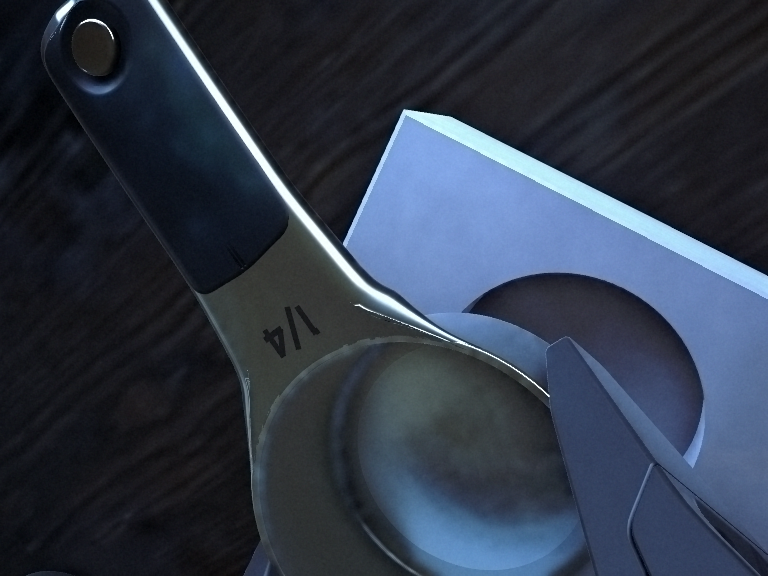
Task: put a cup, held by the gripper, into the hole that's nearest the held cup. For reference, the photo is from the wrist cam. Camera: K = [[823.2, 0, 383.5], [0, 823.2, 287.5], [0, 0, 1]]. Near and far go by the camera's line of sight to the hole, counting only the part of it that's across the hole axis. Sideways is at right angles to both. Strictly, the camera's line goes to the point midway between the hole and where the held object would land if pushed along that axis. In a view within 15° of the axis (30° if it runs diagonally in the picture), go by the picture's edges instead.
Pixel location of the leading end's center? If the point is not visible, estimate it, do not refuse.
[468, 456]
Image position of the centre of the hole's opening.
[558, 407]
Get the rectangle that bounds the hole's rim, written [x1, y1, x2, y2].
[428, 272, 705, 536]
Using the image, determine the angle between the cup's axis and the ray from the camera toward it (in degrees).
29.2
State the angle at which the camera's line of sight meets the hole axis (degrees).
18.7
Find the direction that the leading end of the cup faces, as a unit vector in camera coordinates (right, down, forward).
[0.39, -0.21, 0.90]
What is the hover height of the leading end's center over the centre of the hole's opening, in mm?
32
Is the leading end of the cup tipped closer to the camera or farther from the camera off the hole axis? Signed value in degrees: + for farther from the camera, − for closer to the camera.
-4.4
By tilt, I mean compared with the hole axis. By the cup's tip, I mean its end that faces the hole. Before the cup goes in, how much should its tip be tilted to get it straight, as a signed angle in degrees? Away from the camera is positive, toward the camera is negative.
+4.4°
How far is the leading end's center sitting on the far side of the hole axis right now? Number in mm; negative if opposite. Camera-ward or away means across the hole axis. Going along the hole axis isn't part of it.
6
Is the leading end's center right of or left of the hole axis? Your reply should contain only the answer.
Left
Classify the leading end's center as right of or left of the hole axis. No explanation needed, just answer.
Left
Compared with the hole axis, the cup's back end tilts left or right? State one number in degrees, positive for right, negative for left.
-1.1
